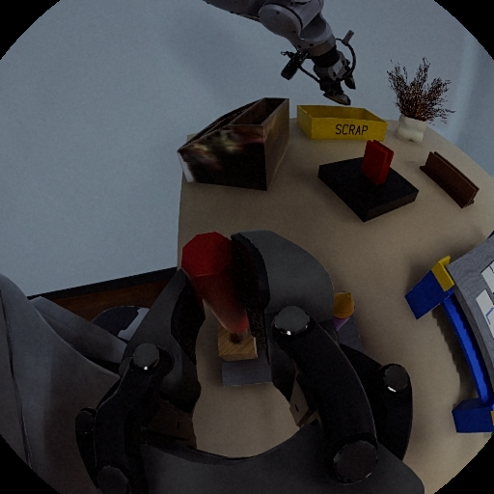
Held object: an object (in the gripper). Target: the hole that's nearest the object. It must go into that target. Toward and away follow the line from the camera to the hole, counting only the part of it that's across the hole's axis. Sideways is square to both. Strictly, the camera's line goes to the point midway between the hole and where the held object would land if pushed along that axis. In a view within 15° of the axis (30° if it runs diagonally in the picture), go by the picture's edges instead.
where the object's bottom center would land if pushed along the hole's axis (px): (242, 333)
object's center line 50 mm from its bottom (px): (234, 315)

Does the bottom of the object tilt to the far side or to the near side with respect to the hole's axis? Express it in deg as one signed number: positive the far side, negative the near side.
3

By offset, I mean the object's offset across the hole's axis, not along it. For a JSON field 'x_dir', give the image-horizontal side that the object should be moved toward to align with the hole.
left

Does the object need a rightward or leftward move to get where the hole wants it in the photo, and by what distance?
Leftward, 7.0 mm
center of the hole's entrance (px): (235, 336)
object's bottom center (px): (242, 332)
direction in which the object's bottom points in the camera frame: [0.08, 0.58, 0.81]
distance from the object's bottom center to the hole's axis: 7.0 mm
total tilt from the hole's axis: 3°
